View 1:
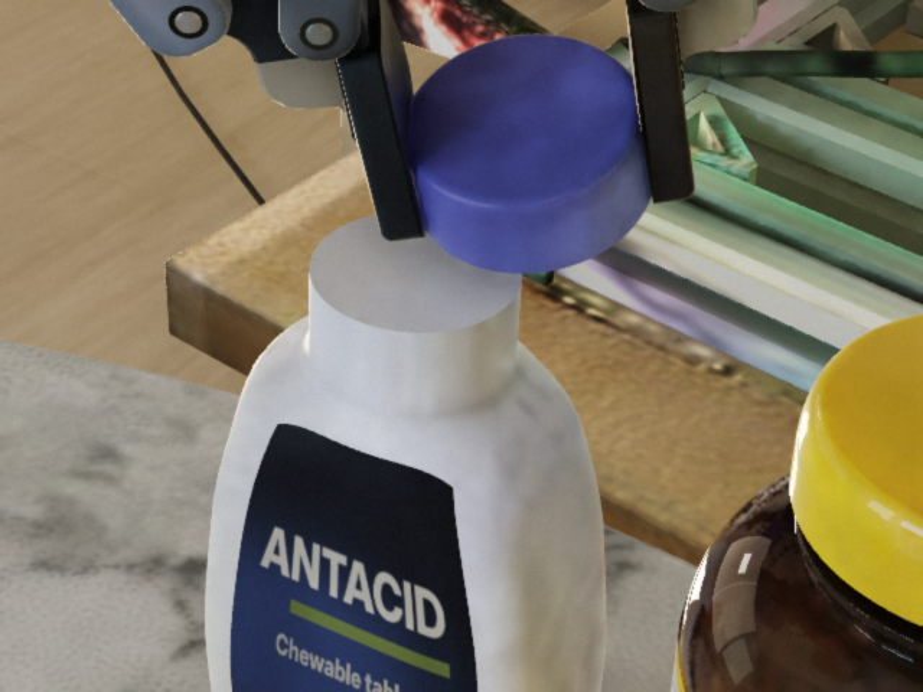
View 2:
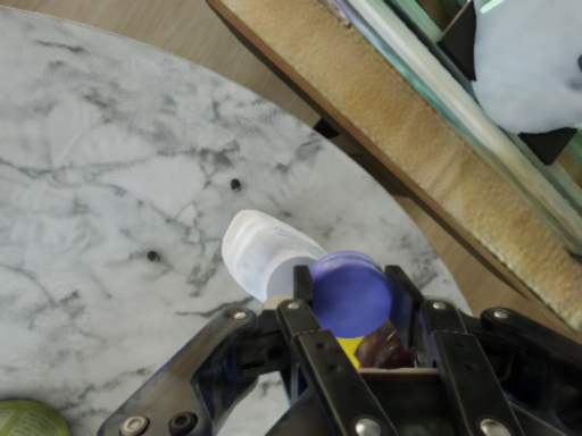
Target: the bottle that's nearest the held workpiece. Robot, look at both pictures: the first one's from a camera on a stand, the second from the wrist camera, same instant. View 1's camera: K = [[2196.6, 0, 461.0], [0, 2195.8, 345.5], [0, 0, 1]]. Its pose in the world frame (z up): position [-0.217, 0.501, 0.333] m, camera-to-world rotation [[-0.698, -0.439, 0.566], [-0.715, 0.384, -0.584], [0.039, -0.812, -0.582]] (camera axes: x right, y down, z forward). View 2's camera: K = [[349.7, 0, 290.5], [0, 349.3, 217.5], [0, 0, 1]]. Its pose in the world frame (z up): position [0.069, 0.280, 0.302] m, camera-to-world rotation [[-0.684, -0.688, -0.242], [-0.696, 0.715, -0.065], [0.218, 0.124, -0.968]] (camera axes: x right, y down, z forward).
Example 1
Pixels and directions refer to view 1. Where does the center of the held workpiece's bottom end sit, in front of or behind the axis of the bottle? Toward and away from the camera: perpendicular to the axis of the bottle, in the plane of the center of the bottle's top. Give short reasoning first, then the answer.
View 1: leading end at (534, 182), bottle at (415, 268)
View 2: leading end at (345, 286), bottle at (300, 290)
Let g be the gap along the axis, d the offset away from view 1's camera, and s the offset to the right in view 1
s ≈ 18.6 mm
In view 1 it looks 14.6 mm out along the axis: 0.83 g + 0.55 d - 0.02 s = 14.6
In view 2 it looks 11.9 mm out along the axis: 0.4 g - 0.73 d + 0.55 s = 11.9
Solving: g = 14.3 mm, d = 5.6 mm
Final answer: Behind
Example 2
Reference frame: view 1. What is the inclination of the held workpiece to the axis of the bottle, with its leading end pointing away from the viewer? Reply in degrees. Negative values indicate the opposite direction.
16
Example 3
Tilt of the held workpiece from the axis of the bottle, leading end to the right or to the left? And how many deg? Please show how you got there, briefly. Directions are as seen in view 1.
Leading end at (534, 182)
10 mm back along its center line: (525, 139)
If it were straight, that would be at (537, 128)
The difference has a component of 11.9 px to the left
At about 6.3 px/mm, that's 11.9 / 6.3 = 1.9 mm
Its rear end leans asin(1.9 / 10) = 11° that way, so its leading end points to the right
Final answer: Right, 11°
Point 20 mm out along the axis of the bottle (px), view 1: (419, 163)
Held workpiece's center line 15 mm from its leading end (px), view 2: (350, 305)
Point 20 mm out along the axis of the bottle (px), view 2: (310, 304)
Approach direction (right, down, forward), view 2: [-0.22, -0.12, 0.97]
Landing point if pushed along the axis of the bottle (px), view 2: (335, 278)
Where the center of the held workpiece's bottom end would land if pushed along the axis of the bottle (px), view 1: (529, 255)
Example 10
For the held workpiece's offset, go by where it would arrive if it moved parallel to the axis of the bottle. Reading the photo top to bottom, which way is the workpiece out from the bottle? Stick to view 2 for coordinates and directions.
Toward the top
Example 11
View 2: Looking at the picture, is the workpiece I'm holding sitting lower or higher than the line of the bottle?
higher
